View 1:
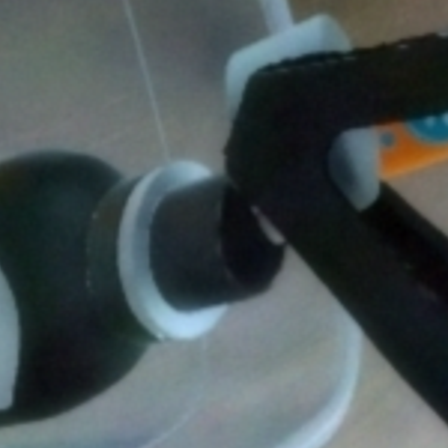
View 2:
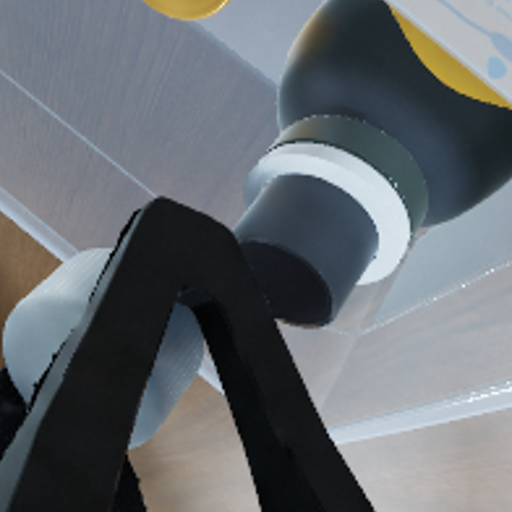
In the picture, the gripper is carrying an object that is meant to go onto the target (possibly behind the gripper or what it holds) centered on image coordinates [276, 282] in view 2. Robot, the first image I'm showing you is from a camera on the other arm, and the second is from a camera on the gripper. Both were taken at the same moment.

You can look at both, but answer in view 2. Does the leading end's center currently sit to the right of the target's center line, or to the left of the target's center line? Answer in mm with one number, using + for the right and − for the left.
-16
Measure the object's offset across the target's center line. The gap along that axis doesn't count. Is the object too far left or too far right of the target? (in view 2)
left
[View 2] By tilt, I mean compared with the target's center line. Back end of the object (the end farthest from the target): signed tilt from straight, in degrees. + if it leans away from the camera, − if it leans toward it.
-23°
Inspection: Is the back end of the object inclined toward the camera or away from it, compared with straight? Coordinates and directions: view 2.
The back end is inclined 23° toward the camera.
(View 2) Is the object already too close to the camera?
No
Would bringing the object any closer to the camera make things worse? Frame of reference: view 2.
No
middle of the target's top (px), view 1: [251, 231]
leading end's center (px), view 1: [260, 147]
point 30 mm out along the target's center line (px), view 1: [391, 189]
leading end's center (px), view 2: [125, 324]
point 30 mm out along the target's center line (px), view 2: [174, 424]
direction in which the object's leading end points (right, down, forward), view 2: [0.46, -0.46, 0.76]
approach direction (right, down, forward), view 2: [0.58, -0.68, 0.45]
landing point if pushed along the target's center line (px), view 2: [179, 258]
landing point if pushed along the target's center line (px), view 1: [181, 172]
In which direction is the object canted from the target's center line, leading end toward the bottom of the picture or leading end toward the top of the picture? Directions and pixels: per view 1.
down
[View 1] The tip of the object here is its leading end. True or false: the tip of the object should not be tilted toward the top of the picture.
False
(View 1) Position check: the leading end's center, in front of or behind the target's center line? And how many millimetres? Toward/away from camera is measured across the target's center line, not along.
in front, 17 mm
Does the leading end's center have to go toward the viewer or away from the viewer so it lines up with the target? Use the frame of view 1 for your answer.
away
